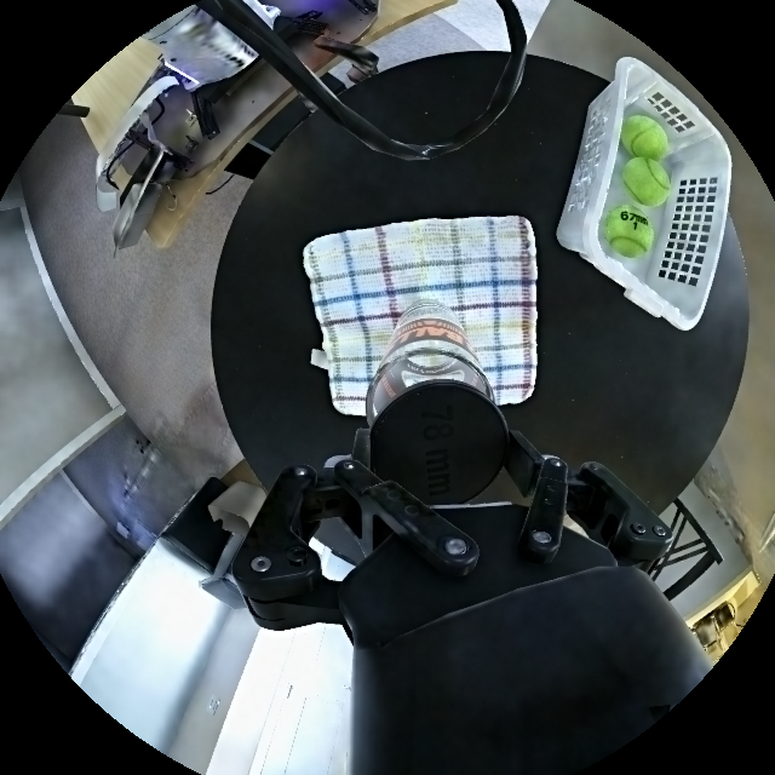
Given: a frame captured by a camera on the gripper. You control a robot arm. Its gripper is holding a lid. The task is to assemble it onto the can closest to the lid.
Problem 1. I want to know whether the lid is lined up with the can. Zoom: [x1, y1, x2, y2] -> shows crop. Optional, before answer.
[310, 310, 550, 550]
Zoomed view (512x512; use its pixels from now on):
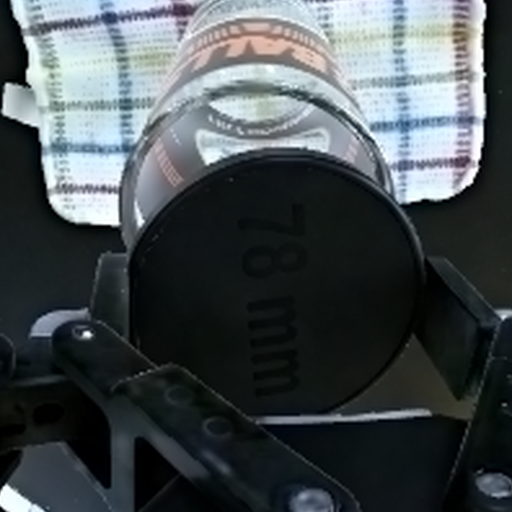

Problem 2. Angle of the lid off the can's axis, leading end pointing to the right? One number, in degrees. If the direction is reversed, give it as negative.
-9

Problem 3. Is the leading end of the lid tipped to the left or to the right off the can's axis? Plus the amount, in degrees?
Left, 9°

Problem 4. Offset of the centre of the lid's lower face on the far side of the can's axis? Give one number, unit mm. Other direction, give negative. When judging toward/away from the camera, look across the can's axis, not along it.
16.7

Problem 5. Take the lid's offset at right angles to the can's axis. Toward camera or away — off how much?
16.7 mm away from the camera.

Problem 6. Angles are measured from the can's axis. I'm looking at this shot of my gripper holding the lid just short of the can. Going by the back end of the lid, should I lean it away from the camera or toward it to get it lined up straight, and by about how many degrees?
Away from the camera, 9°

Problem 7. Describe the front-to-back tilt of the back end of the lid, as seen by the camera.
Leaning toward the camera
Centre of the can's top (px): (257, 218)
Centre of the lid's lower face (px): (273, 292)
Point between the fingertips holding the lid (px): (269, 279)
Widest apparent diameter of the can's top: 280 px
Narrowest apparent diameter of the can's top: 245 px
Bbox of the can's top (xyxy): [116, 81, 396, 328]
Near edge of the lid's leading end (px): (266, 147)
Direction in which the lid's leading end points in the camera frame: [-0.01, -0.26, 0.96]
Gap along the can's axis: 10.7 mm
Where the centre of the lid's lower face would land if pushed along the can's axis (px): (273, 269)
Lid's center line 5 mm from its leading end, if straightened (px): (274, 304)
